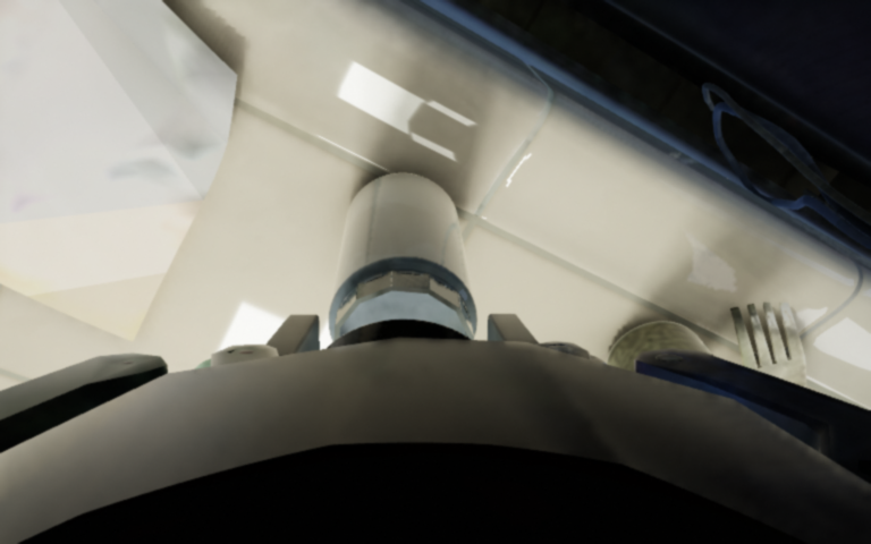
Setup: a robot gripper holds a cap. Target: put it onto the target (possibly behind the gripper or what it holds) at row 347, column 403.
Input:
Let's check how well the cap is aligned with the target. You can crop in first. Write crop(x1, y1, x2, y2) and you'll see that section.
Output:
crop(220, 100, 600, 480)
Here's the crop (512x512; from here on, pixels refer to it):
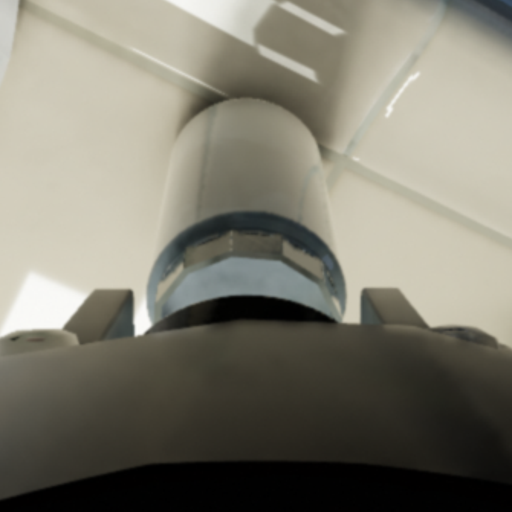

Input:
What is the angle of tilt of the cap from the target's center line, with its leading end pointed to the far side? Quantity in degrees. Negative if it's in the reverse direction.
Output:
-1

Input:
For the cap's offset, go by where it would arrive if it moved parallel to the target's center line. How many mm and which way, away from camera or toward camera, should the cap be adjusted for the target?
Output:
7.1 mm away from the camera.

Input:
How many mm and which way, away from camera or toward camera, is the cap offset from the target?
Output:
7.1 mm toward the camera.
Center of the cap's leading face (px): (247, 406)
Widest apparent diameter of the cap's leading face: 268 px
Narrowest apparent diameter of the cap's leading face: 208 px
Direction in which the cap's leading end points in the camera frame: [-0.04, -0.48, 0.88]
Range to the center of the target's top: 17.6 cm
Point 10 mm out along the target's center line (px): (247, 363)
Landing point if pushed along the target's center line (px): (246, 303)
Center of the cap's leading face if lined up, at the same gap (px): (248, 439)
